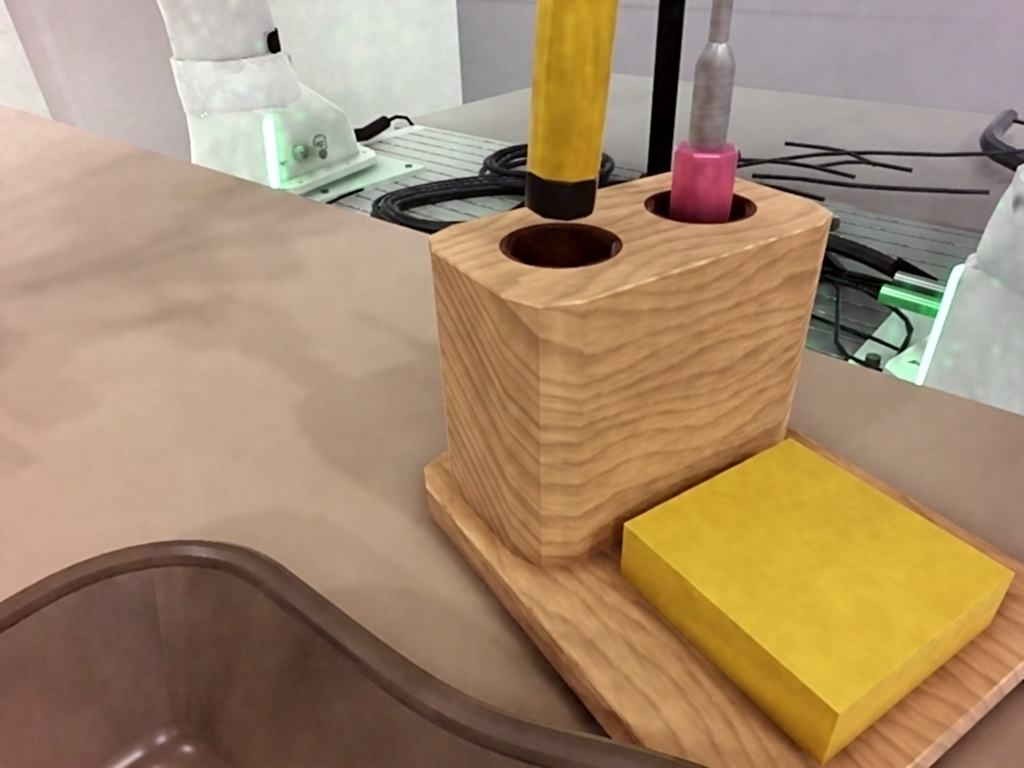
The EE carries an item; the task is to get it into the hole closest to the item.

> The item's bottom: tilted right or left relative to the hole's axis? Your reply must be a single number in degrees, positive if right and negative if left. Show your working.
Bottom at (559, 209)
30 mm back along its center line: (575, 39)
If it were straight, that would be at (561, 38)
The difference has a component of 14.5 px right
At about 5.91 px/mm, that's 14.5 / 5.91 = 2.5 mm
Its back end leans asin(2.5 / 30) = 5° that way, so its bottom points left
Answer: -5
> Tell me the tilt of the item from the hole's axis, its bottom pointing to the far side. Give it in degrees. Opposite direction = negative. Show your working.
If it were straight, the item would be seen about 71° from end-on
It's seen about 70° from end-on
Its back end leans 71 - 70 = 1° to the near side, so its bottom points to the far side
Answer: 1
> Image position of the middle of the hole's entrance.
(560, 244)
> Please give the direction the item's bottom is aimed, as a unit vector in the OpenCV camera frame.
[-0.05, 0.83, 0.56]
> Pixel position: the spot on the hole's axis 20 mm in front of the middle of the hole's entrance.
(561, 140)
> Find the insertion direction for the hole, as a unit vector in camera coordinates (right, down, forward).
[0.03, 0.84, 0.54]
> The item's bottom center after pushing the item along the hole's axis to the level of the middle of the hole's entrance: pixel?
(559, 244)
